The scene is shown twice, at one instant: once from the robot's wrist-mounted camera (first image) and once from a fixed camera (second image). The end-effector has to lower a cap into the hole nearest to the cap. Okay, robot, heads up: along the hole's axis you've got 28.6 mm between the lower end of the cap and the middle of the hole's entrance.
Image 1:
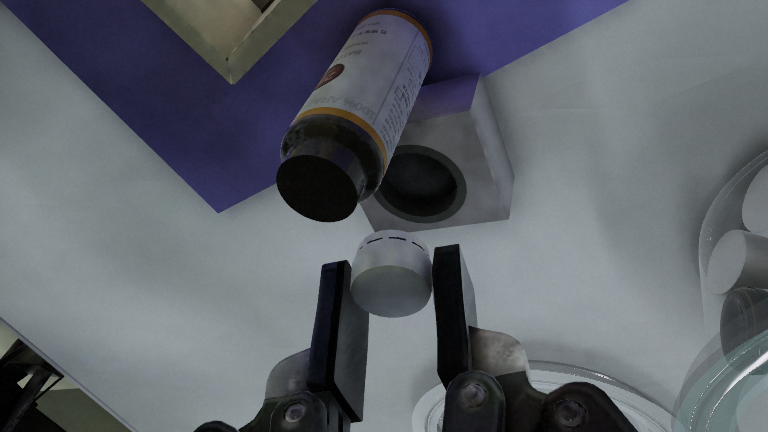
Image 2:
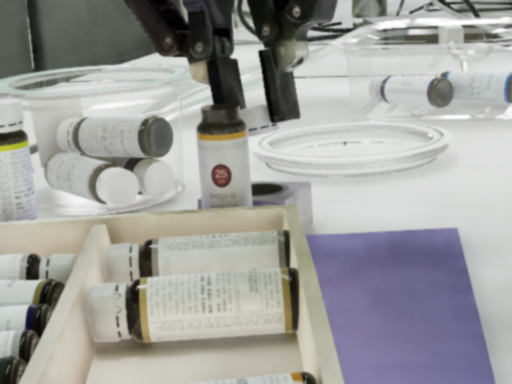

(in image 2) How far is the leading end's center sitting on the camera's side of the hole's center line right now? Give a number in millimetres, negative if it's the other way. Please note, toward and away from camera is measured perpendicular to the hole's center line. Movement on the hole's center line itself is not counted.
-1.4
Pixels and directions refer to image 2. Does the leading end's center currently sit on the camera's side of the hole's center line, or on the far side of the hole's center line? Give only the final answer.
Far side
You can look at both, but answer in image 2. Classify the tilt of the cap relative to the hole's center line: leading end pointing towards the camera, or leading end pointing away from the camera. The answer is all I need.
Towards
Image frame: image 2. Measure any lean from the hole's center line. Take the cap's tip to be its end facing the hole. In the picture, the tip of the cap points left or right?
right
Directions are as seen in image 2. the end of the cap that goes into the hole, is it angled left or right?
right
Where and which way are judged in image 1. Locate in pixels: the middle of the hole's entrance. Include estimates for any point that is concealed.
(416, 186)
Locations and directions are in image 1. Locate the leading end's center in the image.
(393, 256)
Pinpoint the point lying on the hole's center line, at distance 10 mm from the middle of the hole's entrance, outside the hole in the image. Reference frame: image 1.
(409, 206)
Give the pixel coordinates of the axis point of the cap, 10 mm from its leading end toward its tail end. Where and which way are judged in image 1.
(391, 283)
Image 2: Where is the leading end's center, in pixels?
(259, 133)
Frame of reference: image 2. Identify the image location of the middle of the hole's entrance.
(258, 189)
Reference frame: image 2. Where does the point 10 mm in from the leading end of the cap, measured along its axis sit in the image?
(255, 114)
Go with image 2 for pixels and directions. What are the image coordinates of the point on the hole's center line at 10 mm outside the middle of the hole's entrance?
(257, 170)
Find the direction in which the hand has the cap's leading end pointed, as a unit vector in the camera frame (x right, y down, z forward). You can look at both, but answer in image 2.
[0.21, 0.97, 0.11]
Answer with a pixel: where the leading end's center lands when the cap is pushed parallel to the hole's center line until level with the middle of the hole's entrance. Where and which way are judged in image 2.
(262, 188)
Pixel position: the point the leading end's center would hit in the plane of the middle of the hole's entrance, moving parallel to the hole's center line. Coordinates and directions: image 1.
(414, 192)
